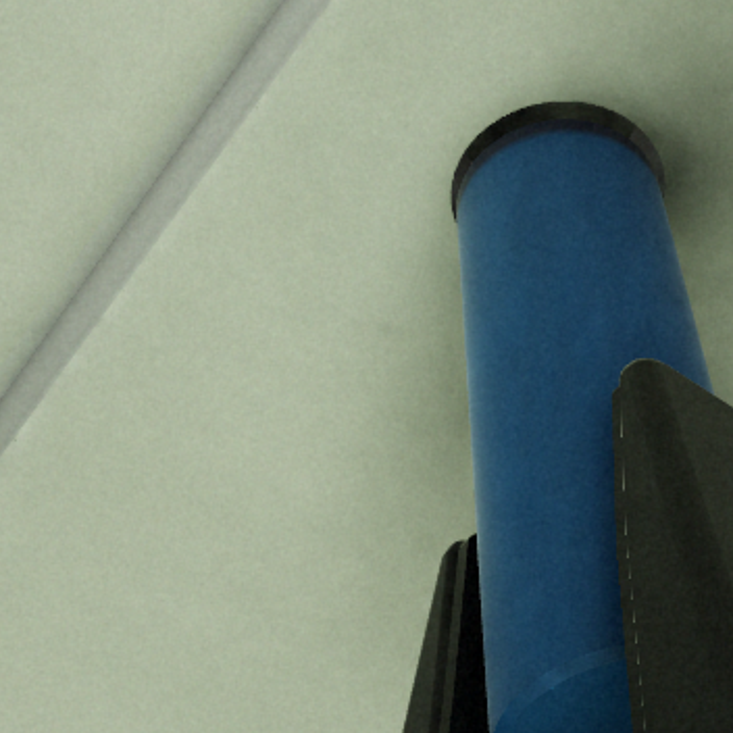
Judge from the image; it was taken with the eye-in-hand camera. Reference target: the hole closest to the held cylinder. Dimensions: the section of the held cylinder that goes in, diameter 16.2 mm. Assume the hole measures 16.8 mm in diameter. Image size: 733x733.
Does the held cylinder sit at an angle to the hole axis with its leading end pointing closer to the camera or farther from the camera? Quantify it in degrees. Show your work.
Leading end at [558, 203]
30 mm back along its center line: [604, 474]
If it were straight, that would be at [601, 476]
The difference has a component of 1.4 px closer to the camera
At about 11.31 px/mm, that's 1.4 / 11.31 = 0.1 mm
Its back end leans asin(0.1 / 30) = 0° that way
Answer: 0°
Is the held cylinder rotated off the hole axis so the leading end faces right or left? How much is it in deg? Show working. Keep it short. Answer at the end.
Leading end at [558, 203]
30 mm back along its center line: [604, 474]
If it were straight, that would be at [601, 476]
The difference has a component of 3.0 px right
At about 16.01 px/mm, that's 3.0 / 16.01 = 0.2 mm
Its back end leans asin(0.2 / 30) = 0° that way
Answer: 0°
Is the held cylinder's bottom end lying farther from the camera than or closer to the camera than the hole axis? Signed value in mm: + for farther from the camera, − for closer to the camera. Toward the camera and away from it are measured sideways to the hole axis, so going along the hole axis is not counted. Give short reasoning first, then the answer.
Leading end at [558, 203], hole at [558, 194]
Gap along the axis ≈ 0.5 mm
Pushed straight in, it lands at [557, 200]
Its miss has a component of 5.2 px farther from the camera
Scale that way ≈ 10.37 px/mm
Offset = 5.2 / 10.37 = 0.5 mm
Answer: 0.5
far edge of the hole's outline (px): [571, 277]
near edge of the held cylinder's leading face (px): [544, 116]
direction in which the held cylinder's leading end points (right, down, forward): [-0.10, -0.58, 0.81]
